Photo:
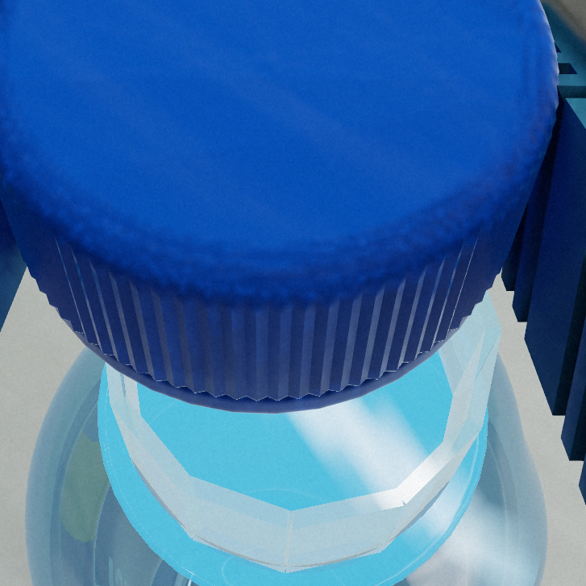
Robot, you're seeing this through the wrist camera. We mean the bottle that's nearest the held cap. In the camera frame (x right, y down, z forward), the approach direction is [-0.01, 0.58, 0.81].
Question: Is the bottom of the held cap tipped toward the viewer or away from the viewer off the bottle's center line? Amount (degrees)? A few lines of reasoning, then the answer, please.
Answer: If it were straight, the held cap would be seen about 32° from end-on
It's seen about 34° from end-on
Its back end leans 34 - 32 = 2° away from the viewer, so its bottom points toward the viewer
Answer: 2° toward

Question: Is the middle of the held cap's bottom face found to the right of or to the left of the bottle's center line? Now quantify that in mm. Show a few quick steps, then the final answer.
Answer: Bottom at (264, 188), bottle at (299, 317)
Gap along the axis ≈ 8.8 mm
Pushed straight on, it lands at (264, 238)
Its miss has a component of 38.6 px to the left
Scale that way ≈ 10.88 px/mm
Offset = 38.6 / 10.88 = 3.5 mm
Answer: 3.5 mm left

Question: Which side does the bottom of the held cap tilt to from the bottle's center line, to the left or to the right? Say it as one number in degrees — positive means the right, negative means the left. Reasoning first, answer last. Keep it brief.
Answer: Bottom at (264, 188)
20 mm back along its center line: (265, 28)
If it were straight, that would be at (266, 33)
The difference has a component of 1.4 px to the left
At about 14.42 px/mm, that's 1.4 / 14.42 = 0.1 mm
Its back end leans asin(0.1 / 20) = 0° that way
Answer: 0

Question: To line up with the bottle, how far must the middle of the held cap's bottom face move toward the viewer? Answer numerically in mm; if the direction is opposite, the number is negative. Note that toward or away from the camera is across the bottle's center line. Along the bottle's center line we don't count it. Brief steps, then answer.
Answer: Bottom at (264, 188), bottle at (299, 317)
Gap along the axis ≈ 8.8 mm
Pushed straight on, it lands at (264, 238)
Its miss has a component of 77.1 px away from the viewer
Scale that way ≈ 9.8 px/mm
Offset = 77.1 / 9.8 = 7.9 mm
Answer: 7.9
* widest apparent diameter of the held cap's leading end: 473 px
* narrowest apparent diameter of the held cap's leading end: 395 px
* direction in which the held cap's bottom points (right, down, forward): [0.00, 0.60, 0.80]
